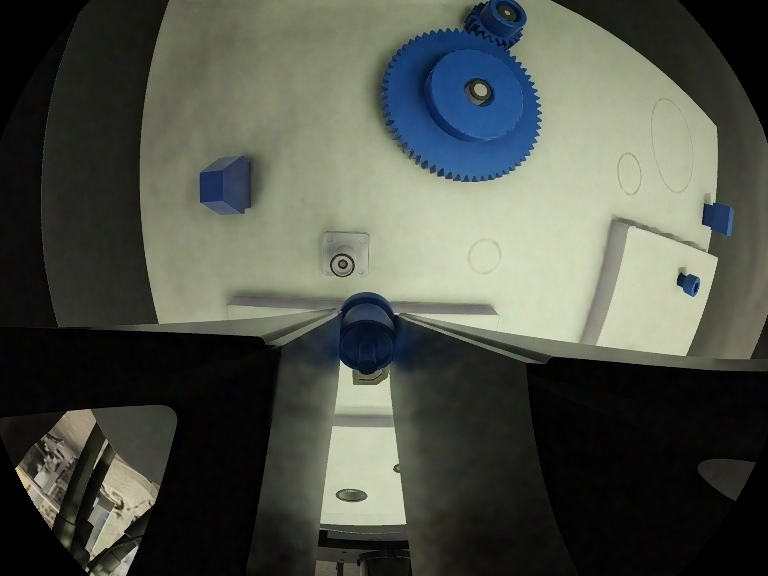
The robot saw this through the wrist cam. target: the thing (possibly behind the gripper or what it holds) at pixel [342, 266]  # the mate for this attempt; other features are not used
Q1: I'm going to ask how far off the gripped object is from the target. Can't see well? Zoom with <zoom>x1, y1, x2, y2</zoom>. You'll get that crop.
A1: <zoom>290, 220, 480, 410</zoom>
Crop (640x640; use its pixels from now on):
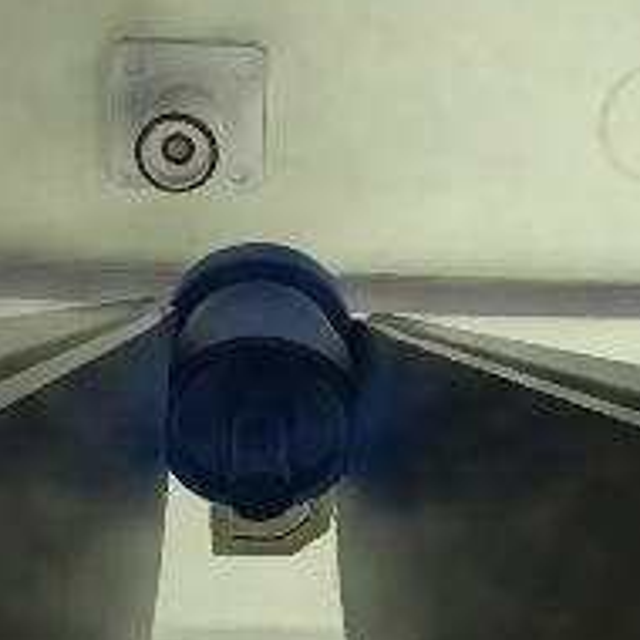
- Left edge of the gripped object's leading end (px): (163, 315)
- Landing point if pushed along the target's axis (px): (257, 222)
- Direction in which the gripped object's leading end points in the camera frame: [-0.06, -0.35, 0.94]

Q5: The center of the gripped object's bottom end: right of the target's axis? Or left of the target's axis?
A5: Right

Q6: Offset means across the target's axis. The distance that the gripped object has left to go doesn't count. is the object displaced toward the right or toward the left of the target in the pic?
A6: toward the right
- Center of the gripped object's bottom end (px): (257, 327)
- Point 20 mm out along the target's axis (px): (156, 223)
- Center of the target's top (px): (176, 155)

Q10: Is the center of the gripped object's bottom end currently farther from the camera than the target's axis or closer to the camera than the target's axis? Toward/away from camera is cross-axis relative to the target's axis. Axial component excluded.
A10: Farther
